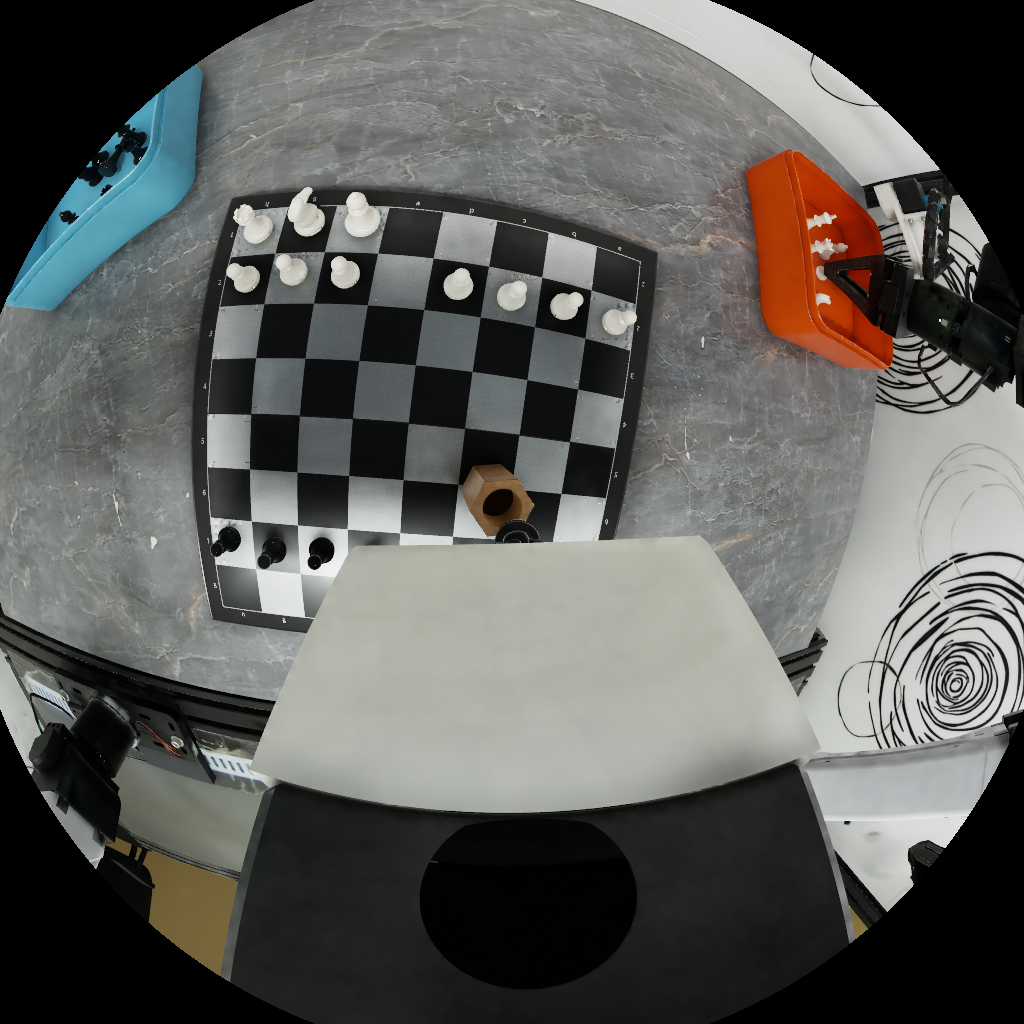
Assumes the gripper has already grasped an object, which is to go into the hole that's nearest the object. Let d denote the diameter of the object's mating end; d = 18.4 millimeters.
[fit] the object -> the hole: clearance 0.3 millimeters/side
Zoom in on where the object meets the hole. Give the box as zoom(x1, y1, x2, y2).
zoom(460, 480, 560, 580)
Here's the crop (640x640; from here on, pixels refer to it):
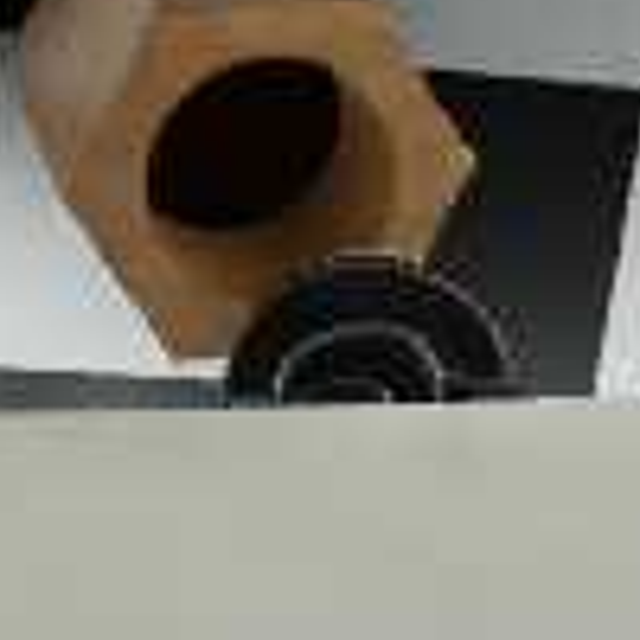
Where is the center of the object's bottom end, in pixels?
(365, 371)
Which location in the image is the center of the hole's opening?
(272, 182)
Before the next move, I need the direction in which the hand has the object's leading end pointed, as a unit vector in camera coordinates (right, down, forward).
[-0.01, -0.37, 0.93]
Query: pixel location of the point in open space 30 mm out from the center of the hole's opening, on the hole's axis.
(369, 313)
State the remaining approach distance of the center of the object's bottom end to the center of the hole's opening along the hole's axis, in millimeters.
26 mm
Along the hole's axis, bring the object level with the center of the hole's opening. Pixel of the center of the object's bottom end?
(284, 252)
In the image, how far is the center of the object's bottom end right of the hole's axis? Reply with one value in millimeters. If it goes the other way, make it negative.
+1
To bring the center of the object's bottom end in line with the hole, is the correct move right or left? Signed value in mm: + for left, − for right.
+1
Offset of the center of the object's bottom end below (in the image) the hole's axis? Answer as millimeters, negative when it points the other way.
+6
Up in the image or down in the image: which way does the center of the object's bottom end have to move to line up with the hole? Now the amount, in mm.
Up, 6 mm
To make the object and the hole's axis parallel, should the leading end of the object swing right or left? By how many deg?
Left, 12°
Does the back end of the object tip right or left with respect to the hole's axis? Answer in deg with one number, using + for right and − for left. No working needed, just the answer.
-12
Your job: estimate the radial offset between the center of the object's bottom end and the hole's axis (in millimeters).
6 mm
